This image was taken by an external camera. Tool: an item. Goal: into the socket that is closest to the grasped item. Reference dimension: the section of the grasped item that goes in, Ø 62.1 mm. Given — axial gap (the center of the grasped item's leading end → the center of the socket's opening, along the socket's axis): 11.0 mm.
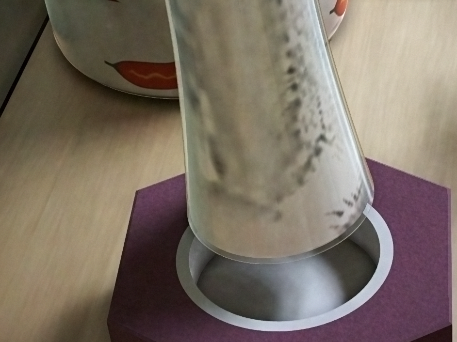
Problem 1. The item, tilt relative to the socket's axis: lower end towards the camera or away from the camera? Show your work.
If it were straight, the item would be seen about 48° from end-on
It's seen about 50° from end-on
Its top leans 50 - 48 = 2° away from the camera, so its lower end points towards the camera
=> Towards
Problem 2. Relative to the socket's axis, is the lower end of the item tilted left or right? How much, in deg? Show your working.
Lower end at (280, 201)
50 mm back along its center line: (256, 79)
If it were straight, that would be at (267, 81)
The difference has a component of 11.0 px left
At about 3.25 px/mm, that's 11.0 / 3.25 = 3.4 mm
Its top leans asin(3.4 / 50) = 4° that way, so its lower end points right
=> 4° right
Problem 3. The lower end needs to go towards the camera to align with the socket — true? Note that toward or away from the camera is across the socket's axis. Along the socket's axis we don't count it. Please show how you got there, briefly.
Lower end at (280, 201), socket at (283, 251)
Gap along the axis ≈ 11.0 mm
Pushed straight in, it lands at (283, 225)
Its miss has a component of 26.0 px away from the camera
Scale that way ≈ 2.07 px/mm
Offset = 26.0 / 2.07 = 12.6 mm
=> Yes
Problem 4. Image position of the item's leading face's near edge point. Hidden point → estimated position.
(287, 265)
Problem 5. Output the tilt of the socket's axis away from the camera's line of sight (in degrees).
46
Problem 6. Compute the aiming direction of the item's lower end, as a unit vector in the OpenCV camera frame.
[0.17, 0.76, 0.63]
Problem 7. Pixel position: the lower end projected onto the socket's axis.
(281, 227)
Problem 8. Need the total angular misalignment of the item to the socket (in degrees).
4
